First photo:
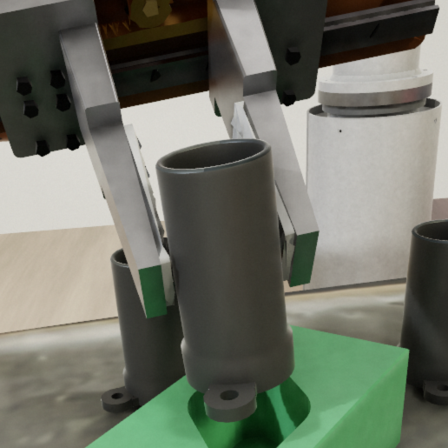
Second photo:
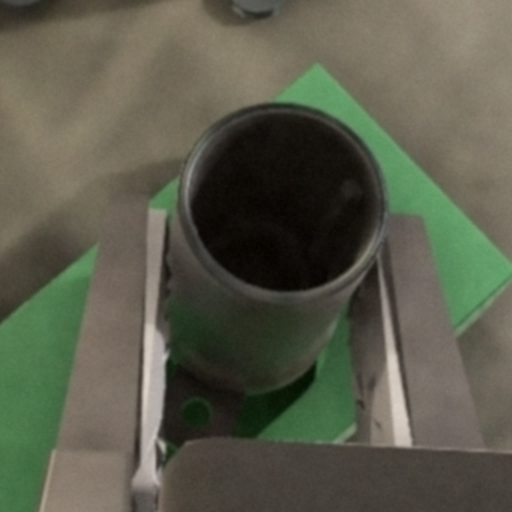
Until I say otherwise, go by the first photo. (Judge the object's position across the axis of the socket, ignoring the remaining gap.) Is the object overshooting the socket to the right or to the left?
left
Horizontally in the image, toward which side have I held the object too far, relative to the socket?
The left.
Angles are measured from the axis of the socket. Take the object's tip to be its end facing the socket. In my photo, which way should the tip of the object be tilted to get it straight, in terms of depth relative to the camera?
Toward the camera
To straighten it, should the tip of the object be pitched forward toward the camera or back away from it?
The tip should be pitched forward toward the camera.
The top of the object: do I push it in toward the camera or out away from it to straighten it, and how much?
Out away from the camera, 2 degrees
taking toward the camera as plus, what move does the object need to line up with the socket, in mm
-0.6 mm
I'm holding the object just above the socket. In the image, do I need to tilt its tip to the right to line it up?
No
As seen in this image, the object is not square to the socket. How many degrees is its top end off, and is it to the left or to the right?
4 degrees, to the left
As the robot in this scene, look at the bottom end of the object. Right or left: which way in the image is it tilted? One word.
right
